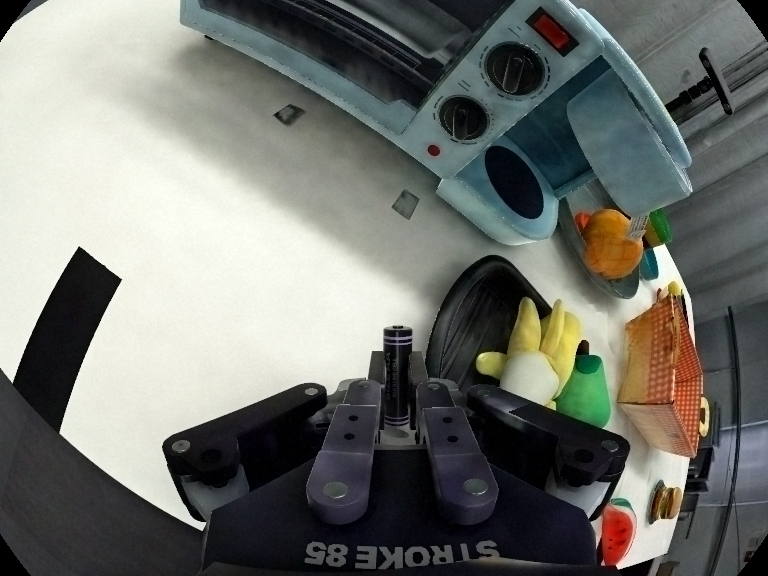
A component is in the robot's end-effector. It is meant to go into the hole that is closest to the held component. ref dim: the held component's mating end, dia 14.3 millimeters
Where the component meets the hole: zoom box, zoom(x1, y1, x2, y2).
zoom(350, 330, 480, 460)
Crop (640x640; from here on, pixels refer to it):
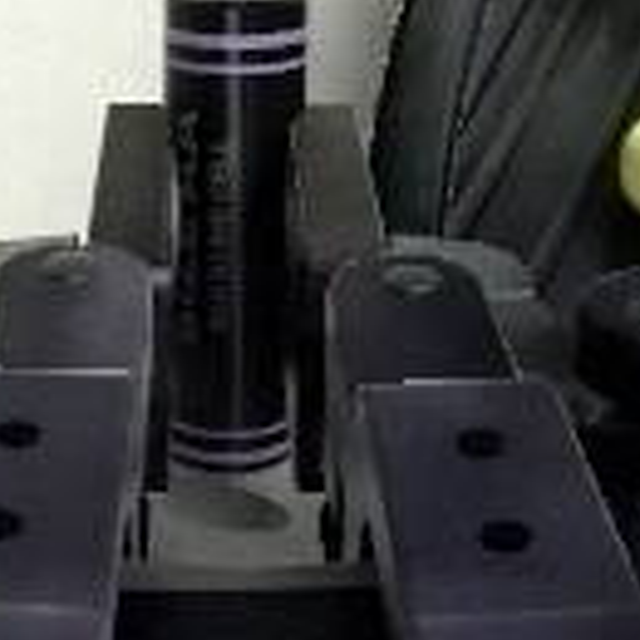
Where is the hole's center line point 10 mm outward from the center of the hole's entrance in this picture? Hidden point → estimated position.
[238, 411]
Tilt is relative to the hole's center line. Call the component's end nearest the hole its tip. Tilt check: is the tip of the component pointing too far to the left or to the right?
right
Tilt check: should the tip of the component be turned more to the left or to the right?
left
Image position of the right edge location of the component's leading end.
[296, 451]
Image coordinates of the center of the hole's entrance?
[217, 504]
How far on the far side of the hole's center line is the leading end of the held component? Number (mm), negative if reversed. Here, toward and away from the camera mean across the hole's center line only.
9.9
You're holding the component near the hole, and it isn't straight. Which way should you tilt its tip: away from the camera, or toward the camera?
toward
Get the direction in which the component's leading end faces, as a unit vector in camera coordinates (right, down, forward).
[0.00, 1.00, 0.03]
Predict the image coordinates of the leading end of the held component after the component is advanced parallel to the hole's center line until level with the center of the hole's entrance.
[222, 476]
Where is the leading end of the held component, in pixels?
[229, 448]
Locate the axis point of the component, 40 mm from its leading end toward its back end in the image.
[233, 81]
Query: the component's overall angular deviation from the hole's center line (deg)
15°
